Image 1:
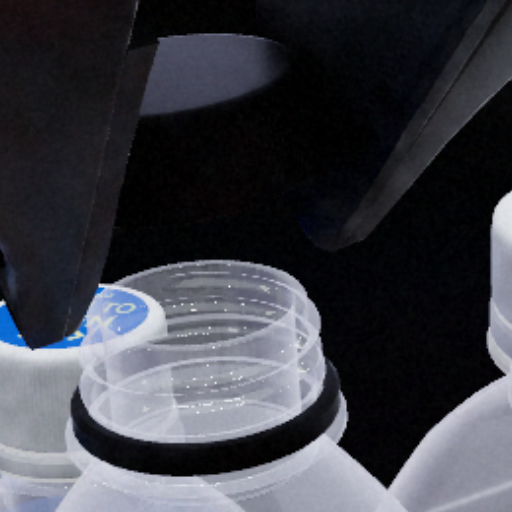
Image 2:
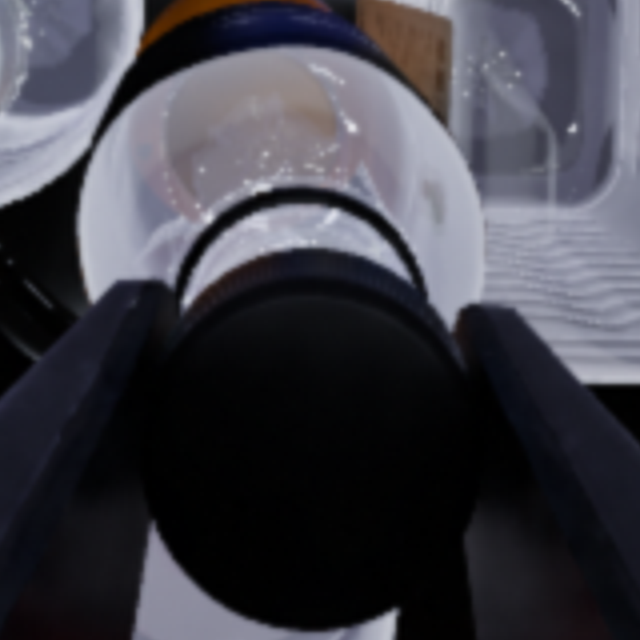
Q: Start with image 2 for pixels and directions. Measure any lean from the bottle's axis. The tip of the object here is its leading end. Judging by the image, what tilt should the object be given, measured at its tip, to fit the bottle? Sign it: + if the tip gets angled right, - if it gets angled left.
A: -4°
